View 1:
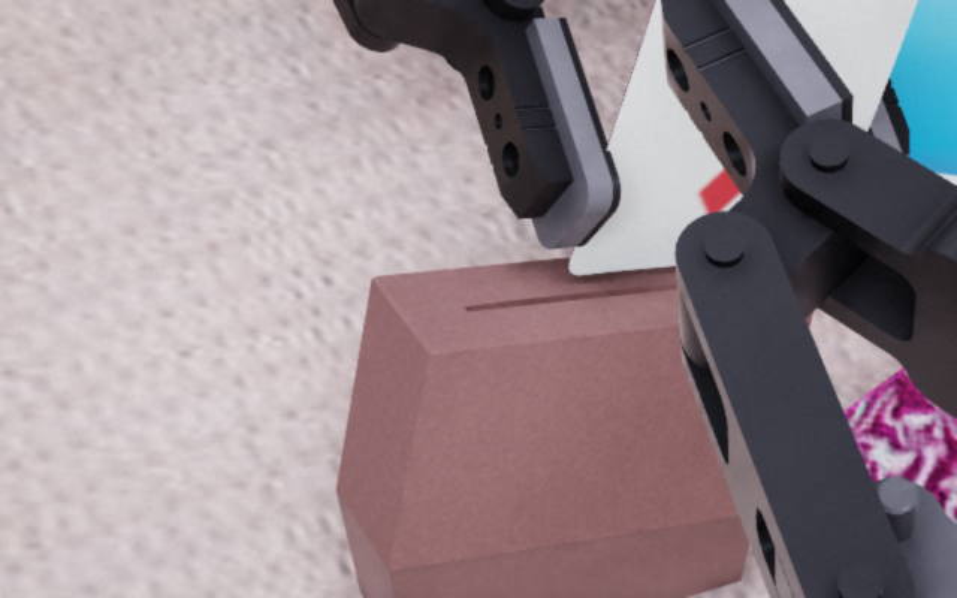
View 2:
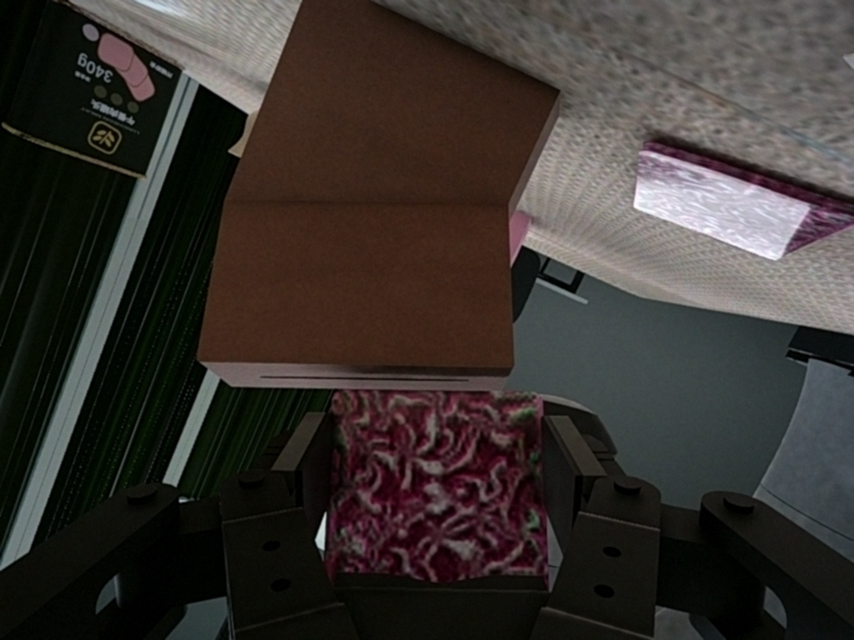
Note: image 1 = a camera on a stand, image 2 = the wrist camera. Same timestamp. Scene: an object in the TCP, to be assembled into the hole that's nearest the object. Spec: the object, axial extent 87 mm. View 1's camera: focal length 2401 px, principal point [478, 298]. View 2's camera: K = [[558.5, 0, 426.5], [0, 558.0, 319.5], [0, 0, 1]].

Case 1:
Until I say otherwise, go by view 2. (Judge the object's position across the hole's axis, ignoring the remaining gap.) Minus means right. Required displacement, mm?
20.2 mm
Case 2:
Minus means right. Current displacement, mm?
-20.2 mm
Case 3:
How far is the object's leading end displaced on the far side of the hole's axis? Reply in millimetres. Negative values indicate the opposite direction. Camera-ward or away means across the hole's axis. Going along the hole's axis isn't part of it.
-3.2
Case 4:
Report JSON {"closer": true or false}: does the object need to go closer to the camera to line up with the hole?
{"closer": false}
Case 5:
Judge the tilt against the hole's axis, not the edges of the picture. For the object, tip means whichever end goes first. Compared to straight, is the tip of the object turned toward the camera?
Yes
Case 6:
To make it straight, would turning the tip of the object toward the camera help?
No
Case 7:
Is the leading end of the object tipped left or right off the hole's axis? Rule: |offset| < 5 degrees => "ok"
ok
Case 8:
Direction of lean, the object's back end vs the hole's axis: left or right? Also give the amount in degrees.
0.7 degrees right
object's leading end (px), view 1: [695, 263]
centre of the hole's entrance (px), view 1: [604, 294]
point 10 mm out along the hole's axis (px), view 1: [614, 247]
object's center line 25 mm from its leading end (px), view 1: [733, 157]
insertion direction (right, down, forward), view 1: [-0.17, 0.85, 0.51]
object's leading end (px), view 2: [437, 390]
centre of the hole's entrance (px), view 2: [364, 378]
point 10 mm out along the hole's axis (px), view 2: [361, 414]
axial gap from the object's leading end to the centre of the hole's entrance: 3.4 mm
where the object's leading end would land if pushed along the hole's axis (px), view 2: [437, 378]
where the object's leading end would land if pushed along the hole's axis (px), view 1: [691, 278]
